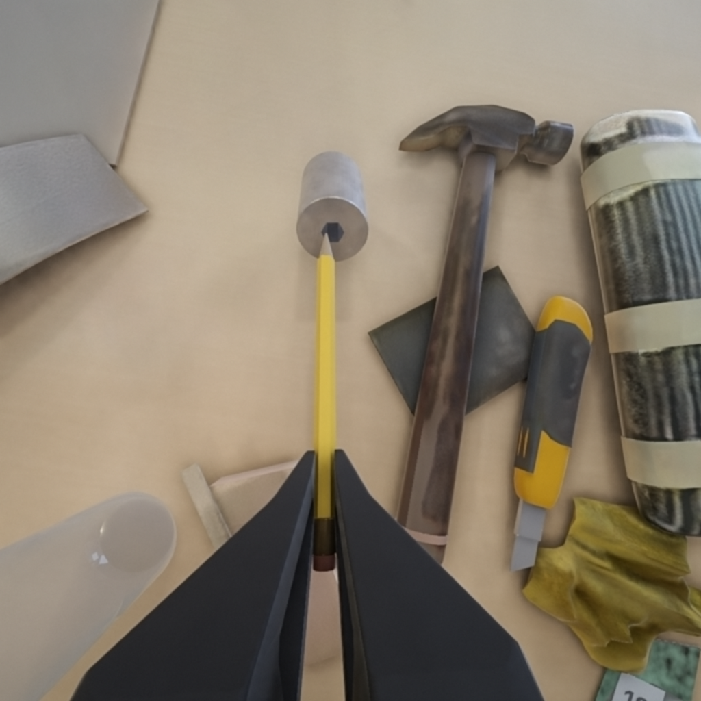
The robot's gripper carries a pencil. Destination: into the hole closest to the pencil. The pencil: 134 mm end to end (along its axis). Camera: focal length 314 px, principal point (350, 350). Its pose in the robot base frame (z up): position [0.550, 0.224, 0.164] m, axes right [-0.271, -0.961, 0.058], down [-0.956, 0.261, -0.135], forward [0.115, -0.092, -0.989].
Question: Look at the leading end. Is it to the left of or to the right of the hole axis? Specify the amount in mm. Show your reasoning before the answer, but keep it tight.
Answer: Leading end at (326, 233), hole at (332, 232)
Gap along the axis ≈ 12.2 mm
Pushed straight in, it lands at (326, 219)
Its miss has a component of 6.4 px left
Scale that way ≈ 1.96 px/mm
Offset = 6.4 / 1.96 = 3.3 mm
So: left, 3.3 mm
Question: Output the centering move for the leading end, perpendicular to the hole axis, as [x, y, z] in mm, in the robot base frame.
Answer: [-4.2, -2.2, -6.1]
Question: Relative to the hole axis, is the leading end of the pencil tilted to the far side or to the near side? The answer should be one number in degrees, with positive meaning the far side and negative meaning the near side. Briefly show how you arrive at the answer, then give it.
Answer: If it were straight, the pencil would be seen about 33° from end-on
It's seen about 45° from end-on
Its rear end leans 45 - 33 = 12° to the far side, so its leading end points to the near side
So: -12
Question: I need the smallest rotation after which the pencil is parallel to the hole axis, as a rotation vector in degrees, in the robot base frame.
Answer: [3, 12, 0]
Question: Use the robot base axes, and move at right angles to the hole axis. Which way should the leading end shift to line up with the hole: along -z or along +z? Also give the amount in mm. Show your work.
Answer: Move right ≈ 3.3 mm, along [-0.26, -0.96, -0.01]
Move to the far side ≈ 7.0 mm, along [-0.47, 0.14, -0.87]
z: 3.3 × -0.01 + 7.0 × -0.87 = -6.1 mm
So: -z, 6.1 mm
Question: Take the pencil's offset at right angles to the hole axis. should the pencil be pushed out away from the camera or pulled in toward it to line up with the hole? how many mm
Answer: pushed out away from the camera, 7.0 mm
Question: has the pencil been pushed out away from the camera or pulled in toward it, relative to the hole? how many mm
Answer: pulled in toward the camera, 7.0 mm
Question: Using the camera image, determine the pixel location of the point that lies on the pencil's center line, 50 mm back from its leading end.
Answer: (325, 325)
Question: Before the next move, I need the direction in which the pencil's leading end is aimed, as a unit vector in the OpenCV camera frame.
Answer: [-0.03, -0.91, 0.41]
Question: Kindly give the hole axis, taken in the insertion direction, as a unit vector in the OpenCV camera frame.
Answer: [-0.04, -0.80, 0.60]
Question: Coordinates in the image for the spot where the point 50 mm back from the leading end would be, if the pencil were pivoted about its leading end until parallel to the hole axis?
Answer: (325, 308)
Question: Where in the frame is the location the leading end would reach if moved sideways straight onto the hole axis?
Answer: (332, 246)
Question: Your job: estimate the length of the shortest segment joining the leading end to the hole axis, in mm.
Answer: 7.7 mm
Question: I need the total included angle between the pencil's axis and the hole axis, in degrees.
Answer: 13°
